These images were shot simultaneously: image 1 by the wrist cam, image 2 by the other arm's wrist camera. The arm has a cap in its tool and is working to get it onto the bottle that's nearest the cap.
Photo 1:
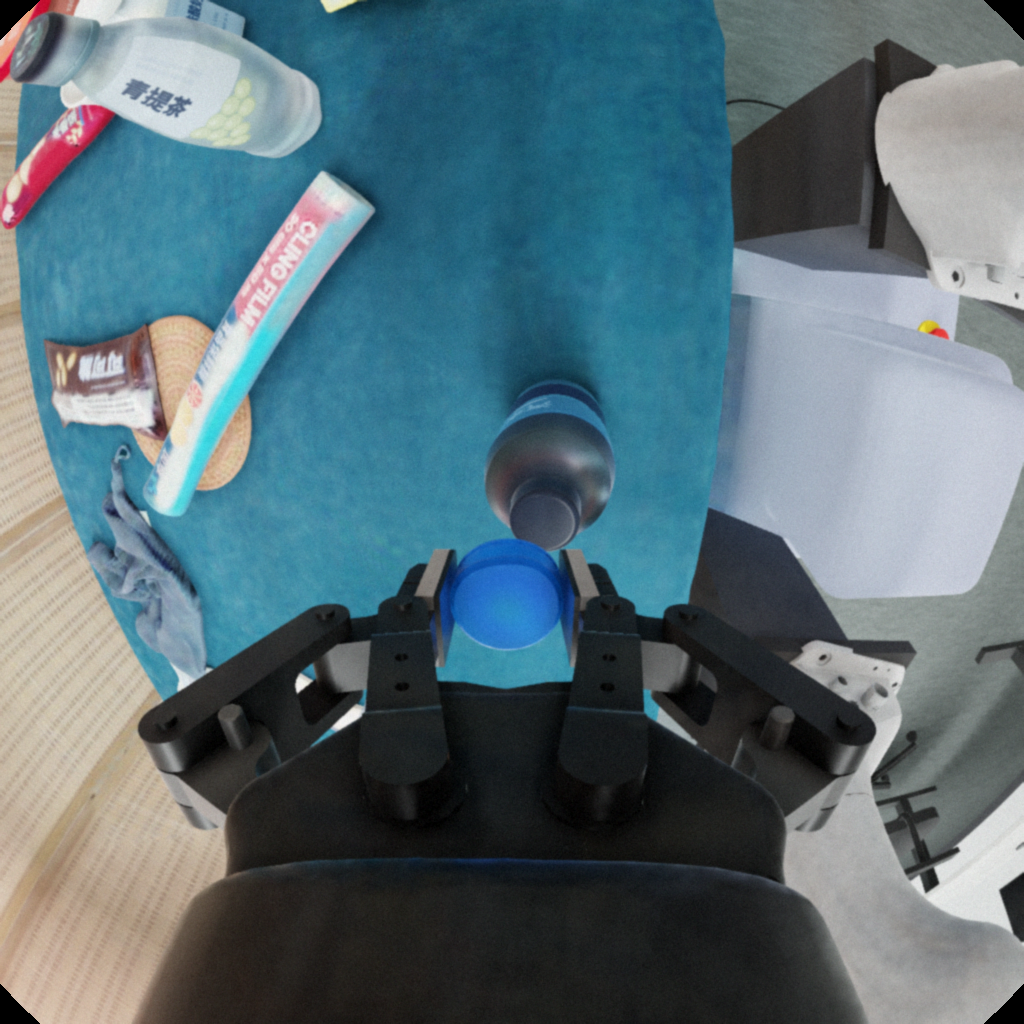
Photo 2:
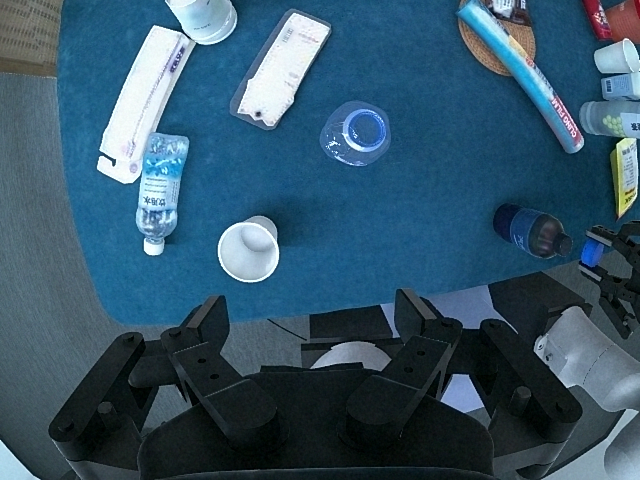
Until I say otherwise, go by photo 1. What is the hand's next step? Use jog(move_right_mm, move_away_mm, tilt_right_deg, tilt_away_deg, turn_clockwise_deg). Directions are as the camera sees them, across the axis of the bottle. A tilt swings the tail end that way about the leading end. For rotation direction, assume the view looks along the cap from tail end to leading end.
jog(9.5, -2.7, -6, 10, 0)
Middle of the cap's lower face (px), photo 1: (507, 584)
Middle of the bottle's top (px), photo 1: (544, 523)
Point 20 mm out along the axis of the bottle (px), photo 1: (541, 551)
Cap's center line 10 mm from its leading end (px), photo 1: (507, 599)
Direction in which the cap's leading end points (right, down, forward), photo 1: [-0.01, -0.31, 0.95]
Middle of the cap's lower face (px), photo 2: (588, 249)
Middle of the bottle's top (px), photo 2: (566, 246)
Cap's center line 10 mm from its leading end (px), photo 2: (594, 252)
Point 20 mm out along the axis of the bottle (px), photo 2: (577, 251)
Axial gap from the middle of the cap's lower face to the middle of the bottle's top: 38.9 mm
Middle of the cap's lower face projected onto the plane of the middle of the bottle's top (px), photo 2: (567, 239)
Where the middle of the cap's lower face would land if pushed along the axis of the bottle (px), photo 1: (519, 526)

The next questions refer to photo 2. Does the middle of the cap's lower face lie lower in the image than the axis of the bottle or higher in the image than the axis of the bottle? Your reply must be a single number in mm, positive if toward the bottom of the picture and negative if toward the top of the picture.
-8.5

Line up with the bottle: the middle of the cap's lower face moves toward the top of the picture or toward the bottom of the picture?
Down

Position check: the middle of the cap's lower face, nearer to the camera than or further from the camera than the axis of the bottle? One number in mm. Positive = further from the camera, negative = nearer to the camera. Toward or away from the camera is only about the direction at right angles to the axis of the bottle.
-5.0

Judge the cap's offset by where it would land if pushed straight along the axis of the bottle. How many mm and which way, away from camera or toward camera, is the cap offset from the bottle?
5.0 mm toward the camera.
